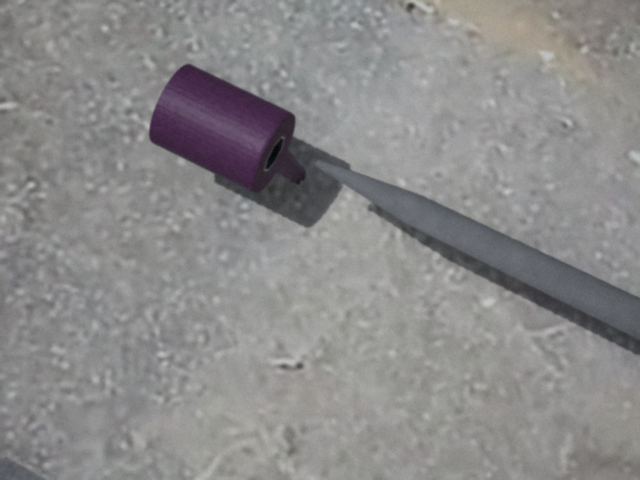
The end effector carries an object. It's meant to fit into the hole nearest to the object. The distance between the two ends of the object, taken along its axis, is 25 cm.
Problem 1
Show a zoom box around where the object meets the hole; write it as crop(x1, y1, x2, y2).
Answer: crop(240, 40, 470, 270)
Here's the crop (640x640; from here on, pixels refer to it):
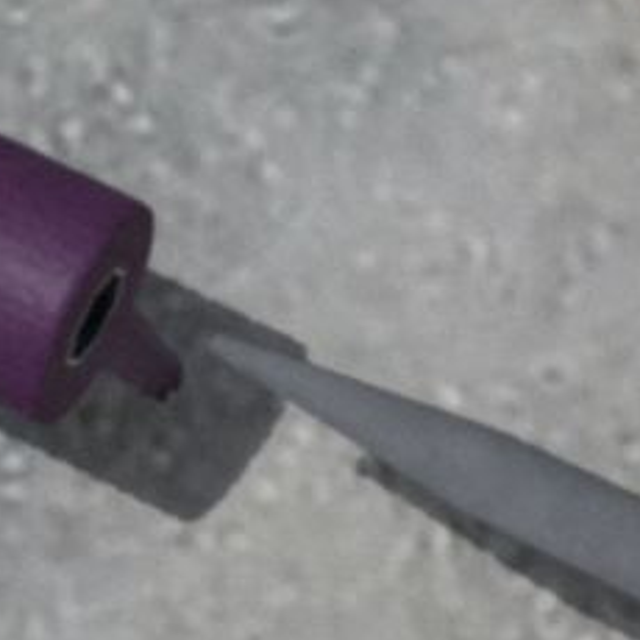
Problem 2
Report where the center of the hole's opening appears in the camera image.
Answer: (96, 316)
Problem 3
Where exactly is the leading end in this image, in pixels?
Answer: (214, 340)
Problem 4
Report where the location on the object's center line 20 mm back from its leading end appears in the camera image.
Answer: (427, 444)
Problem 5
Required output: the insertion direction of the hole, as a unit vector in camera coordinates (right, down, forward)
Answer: [-0.88, -0.44, 0.18]
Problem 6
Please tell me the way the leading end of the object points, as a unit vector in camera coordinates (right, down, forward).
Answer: [-0.88, -0.44, 0.18]
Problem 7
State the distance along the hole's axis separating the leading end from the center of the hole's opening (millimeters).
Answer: 10
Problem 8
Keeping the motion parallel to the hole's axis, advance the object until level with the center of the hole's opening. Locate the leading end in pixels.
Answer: (107, 288)
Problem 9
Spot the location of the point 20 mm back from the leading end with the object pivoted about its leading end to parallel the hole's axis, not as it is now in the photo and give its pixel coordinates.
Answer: (428, 444)
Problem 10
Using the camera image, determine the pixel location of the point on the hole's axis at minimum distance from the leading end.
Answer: (203, 368)
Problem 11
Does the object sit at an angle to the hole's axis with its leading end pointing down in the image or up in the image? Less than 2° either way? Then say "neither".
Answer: neither
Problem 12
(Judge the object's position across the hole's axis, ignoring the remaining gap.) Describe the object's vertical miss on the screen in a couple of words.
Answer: Too far up
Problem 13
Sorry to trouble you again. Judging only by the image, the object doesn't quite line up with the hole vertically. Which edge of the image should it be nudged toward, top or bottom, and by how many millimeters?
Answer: Bottom, 2 mm
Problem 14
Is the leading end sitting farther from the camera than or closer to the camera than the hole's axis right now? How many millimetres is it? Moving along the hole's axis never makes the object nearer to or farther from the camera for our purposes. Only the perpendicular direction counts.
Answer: 1 mm closer
